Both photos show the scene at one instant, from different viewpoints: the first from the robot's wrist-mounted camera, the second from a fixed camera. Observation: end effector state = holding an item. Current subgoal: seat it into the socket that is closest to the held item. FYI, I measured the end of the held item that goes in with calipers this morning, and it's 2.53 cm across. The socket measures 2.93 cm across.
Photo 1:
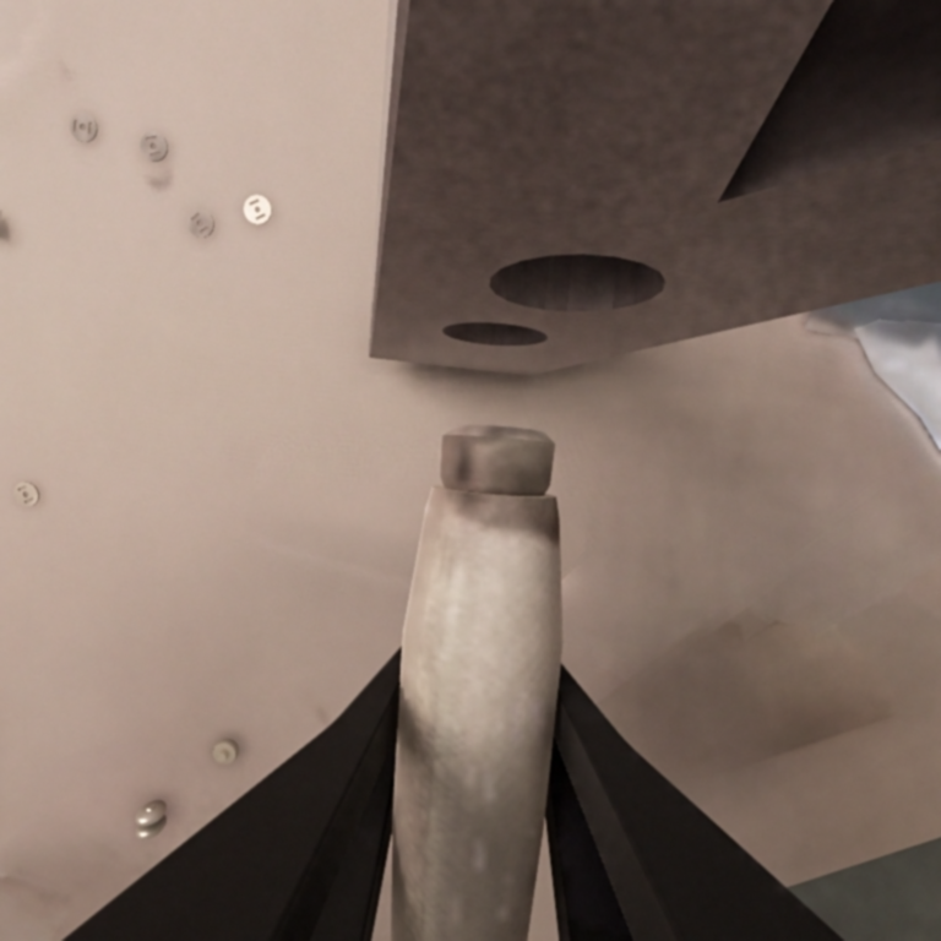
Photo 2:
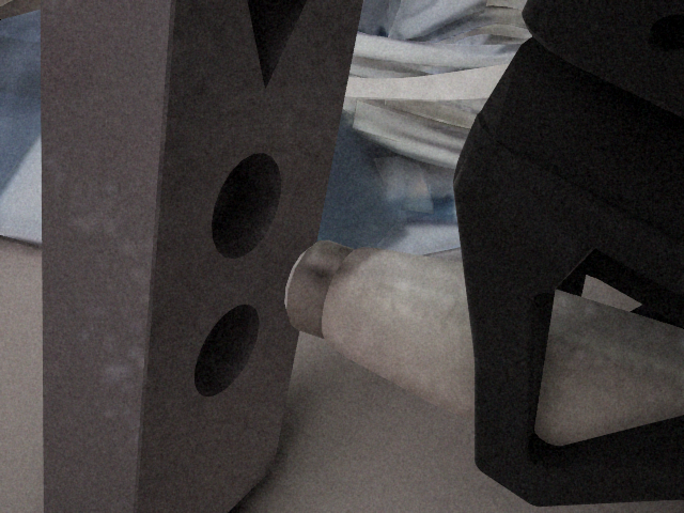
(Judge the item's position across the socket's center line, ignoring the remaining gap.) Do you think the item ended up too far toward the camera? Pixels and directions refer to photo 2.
Yes
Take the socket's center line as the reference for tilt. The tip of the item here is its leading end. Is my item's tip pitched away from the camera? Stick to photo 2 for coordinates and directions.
Yes.
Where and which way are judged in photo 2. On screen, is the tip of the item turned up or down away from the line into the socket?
down
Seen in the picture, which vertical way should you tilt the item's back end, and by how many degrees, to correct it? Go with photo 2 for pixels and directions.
Down, 4°
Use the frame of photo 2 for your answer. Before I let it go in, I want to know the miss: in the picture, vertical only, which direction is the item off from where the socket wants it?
Down
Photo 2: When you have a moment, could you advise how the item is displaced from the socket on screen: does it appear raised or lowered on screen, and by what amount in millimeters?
Lowered, 12.0 mm
